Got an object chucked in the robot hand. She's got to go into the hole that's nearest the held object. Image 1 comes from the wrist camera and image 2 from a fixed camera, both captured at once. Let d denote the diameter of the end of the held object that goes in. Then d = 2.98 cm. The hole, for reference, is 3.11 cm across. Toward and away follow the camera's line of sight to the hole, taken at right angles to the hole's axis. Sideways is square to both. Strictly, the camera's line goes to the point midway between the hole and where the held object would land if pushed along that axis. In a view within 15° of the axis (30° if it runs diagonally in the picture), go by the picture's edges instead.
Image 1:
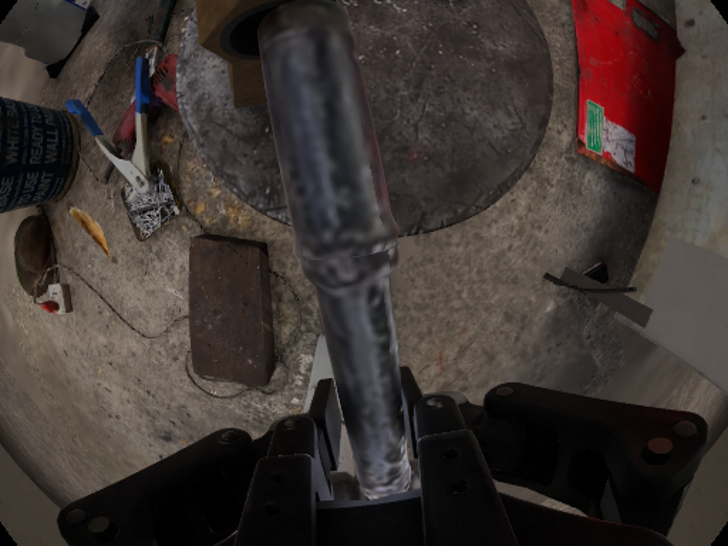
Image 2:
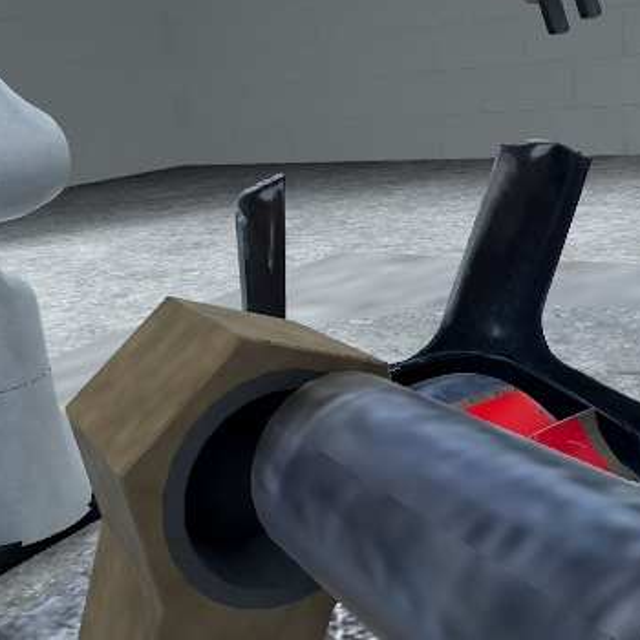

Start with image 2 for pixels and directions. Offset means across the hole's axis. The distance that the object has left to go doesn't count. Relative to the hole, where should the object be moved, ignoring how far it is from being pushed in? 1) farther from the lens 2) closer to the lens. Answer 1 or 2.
2
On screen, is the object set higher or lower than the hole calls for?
higher
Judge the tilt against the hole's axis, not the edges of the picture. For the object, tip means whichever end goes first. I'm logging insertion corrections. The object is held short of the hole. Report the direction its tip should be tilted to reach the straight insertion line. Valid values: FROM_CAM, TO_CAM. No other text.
TO_CAM
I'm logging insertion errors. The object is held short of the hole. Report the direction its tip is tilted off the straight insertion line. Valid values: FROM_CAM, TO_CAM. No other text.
FROM_CAM
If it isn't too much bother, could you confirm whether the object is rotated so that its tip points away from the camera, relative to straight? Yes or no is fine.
Yes
